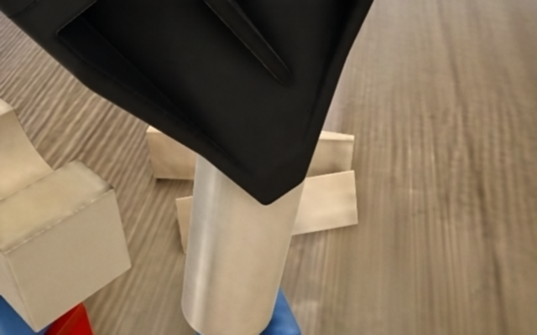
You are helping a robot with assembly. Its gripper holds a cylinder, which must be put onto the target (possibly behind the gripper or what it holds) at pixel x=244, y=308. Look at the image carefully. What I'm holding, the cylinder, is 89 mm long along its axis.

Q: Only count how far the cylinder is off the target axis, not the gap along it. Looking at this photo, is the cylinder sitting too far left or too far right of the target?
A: It's sitting too far left.

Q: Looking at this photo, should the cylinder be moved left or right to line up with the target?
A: It should be moved right.

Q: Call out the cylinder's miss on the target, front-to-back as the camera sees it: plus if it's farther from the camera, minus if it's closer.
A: -1.1 mm

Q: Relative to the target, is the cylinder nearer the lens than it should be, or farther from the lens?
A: Nearer

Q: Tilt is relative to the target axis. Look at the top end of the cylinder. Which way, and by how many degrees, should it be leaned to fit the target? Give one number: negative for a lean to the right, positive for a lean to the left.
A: +9°

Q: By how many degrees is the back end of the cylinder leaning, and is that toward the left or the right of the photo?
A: 9°, toward the right.

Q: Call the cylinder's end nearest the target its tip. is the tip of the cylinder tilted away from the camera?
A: no
